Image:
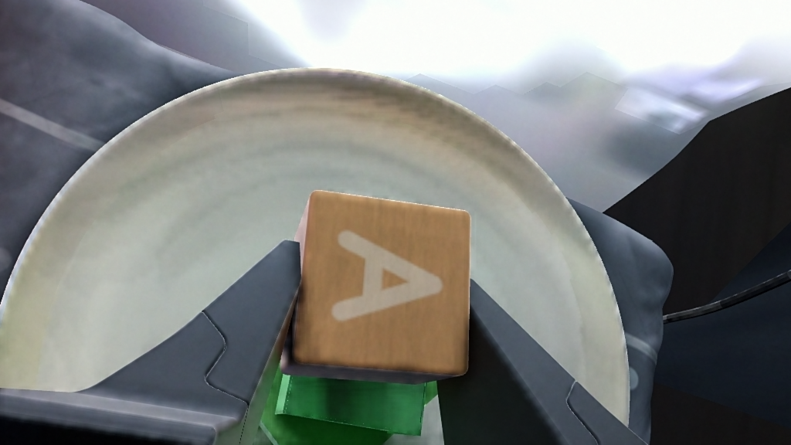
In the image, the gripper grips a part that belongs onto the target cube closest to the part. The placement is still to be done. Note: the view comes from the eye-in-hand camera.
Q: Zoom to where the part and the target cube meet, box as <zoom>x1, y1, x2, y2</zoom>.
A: <zoom>90, 5, 530, 445</zoom>
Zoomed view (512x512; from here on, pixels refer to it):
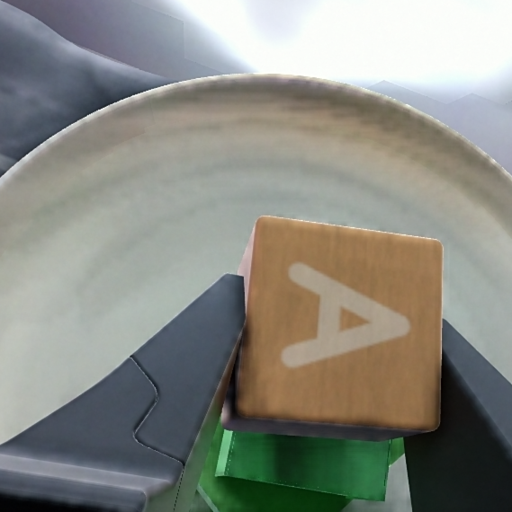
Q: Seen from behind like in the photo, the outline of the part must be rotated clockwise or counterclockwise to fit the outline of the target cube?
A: clockwise
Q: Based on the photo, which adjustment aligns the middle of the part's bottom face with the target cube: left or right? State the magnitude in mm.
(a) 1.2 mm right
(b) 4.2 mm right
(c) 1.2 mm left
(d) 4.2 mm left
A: b
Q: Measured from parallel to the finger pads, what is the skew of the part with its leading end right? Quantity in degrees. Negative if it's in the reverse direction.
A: 0
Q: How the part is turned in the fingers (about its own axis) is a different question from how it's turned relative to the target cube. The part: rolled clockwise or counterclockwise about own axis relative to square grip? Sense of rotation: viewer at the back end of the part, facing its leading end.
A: Counterclockwise
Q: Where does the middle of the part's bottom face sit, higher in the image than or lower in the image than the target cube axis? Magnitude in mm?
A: 8.0 mm higher
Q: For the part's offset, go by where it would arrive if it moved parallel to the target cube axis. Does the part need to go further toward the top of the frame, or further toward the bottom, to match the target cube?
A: Further toward the bottom
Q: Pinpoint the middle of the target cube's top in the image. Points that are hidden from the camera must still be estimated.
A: (319,405)
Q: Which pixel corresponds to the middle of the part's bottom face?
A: (310,353)
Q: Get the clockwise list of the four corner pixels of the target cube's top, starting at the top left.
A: (256,311), (406,342), (385,502), (222,475)
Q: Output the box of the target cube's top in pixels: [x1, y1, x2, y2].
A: [222, 311, 406, 502]
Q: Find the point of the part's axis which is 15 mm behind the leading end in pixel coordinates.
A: (327,338)
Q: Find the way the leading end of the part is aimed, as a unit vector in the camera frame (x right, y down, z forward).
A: [-0.25, 0.29, 0.92]
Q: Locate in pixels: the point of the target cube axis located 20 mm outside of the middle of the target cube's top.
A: (343,393)
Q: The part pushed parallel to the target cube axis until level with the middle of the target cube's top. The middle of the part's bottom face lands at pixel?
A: (299,363)
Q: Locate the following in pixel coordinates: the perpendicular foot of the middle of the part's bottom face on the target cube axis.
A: (332,399)
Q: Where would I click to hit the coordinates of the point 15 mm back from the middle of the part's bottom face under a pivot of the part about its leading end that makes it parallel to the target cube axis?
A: (327,338)
